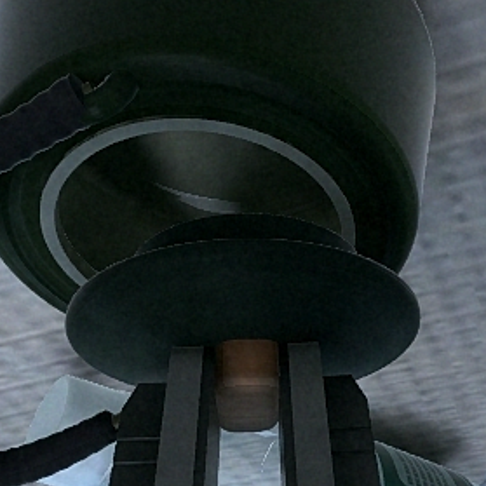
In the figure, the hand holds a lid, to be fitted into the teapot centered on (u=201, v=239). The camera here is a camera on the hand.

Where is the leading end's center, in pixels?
(247, 273)
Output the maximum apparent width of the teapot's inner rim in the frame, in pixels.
290 px
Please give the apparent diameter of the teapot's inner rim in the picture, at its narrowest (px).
191 px
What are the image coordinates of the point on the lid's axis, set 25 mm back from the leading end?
(248, 403)
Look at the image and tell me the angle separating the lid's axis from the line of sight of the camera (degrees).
62°
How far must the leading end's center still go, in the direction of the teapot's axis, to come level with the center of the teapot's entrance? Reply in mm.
8.5 mm
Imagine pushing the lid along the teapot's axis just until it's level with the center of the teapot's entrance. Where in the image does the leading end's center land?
(250, 239)
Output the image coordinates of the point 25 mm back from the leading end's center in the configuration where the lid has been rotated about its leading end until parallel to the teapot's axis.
(238, 390)
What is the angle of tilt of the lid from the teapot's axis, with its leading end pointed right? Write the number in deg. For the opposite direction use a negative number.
-5
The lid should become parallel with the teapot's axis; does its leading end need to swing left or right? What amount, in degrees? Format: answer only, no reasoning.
right, 5°
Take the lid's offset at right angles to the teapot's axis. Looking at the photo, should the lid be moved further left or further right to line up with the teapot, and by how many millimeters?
Further left, 9.3 mm
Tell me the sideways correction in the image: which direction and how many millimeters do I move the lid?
Left, 9.3 mm
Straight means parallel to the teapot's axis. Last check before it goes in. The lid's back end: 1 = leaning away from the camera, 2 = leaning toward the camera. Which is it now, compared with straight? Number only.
1
